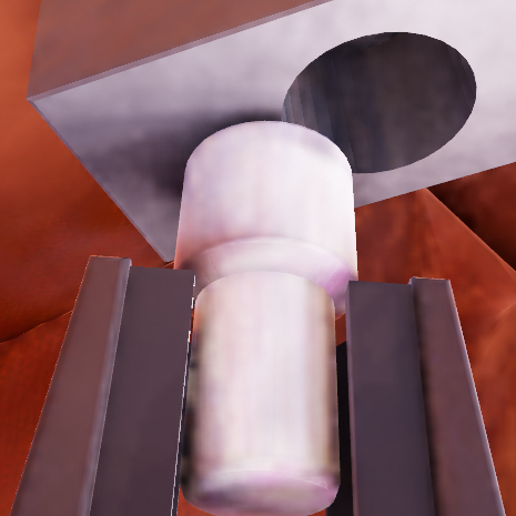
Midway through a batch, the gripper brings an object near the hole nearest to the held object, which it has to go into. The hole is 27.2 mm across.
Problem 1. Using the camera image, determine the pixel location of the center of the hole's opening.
(379, 109)

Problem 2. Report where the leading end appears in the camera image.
(268, 175)

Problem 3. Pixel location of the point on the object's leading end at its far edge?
(281, 223)

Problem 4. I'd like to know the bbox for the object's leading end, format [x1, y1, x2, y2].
[185, 118, 351, 223]

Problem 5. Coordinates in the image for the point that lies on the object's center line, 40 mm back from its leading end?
(260, 446)

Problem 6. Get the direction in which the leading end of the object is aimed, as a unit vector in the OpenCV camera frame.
[0.01, -0.77, 0.64]

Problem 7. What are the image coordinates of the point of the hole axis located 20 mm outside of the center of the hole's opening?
(408, 223)

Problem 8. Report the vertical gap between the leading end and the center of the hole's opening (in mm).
2 mm

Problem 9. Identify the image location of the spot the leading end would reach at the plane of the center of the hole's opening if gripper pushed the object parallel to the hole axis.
(267, 165)

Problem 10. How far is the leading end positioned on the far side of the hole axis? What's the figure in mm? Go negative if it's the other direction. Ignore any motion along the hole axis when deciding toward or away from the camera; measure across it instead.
7

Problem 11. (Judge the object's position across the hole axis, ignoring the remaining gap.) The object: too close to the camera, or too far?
Too far

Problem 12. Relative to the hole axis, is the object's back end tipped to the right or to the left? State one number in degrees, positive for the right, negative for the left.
-6

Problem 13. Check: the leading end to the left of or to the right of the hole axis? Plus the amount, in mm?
Left, 17 mm

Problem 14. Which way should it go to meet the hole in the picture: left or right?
Right
